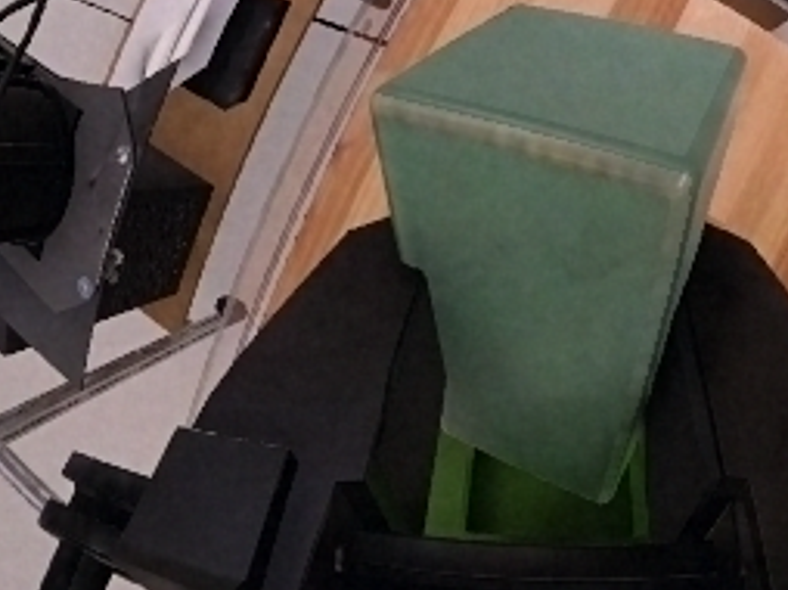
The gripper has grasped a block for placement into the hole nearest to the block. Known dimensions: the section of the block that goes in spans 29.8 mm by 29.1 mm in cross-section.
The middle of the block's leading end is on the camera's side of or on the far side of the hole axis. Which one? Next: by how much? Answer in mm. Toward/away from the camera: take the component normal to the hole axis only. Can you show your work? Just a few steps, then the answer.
Leading end at (559, 405), hole at (554, 458)
Gap along the axis ≈ 19.4 mm
Pushed straight in, it lands at (553, 457)
Its miss has a component of 1.0 px away from the camera
Scale that way ≈ 4.32 px/mm
Offset = 1.0 / 4.32 = 0.2 mm
Answer: 0.2 mm to the far side
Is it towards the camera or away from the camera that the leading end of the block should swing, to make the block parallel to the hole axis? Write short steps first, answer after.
If it were straight, the block would be seen about 34° from end-on
It's seen about 31° from end-on
Its back end leans 34 - 31 = 3° towards the camera, so its leading end points away from the camera
Answer: Towards
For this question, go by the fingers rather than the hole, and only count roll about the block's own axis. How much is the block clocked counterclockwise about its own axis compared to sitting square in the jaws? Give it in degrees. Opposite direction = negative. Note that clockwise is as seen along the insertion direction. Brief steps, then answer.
Across its leading end, its midline runs from (483, 372) to (639, 437)
Square in the fingers, that would run from (472, 401) to (645, 405)
So it's rolled about 25° clockwise
Answer: -25
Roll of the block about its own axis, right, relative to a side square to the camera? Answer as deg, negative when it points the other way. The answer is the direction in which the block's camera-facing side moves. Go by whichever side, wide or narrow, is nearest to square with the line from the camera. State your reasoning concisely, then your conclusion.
Across its leading end, its midline runs from (483, 372) to (639, 437)
Square to the camera, that would run from (473, 397) to (645, 409)
So it's rolled about 21° left
Answer: -21
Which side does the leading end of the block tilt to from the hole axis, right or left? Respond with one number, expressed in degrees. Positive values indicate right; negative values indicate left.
1
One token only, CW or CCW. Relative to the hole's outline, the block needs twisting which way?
CCW
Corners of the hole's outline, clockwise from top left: (475, 387), (633, 391), (646, 535), (458, 531)
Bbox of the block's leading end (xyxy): [440, 318, 666, 509]
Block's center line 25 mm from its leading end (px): (566, 311)
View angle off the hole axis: 28 degrees
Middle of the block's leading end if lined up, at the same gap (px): (560, 406)
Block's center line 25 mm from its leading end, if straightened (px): (570, 305)
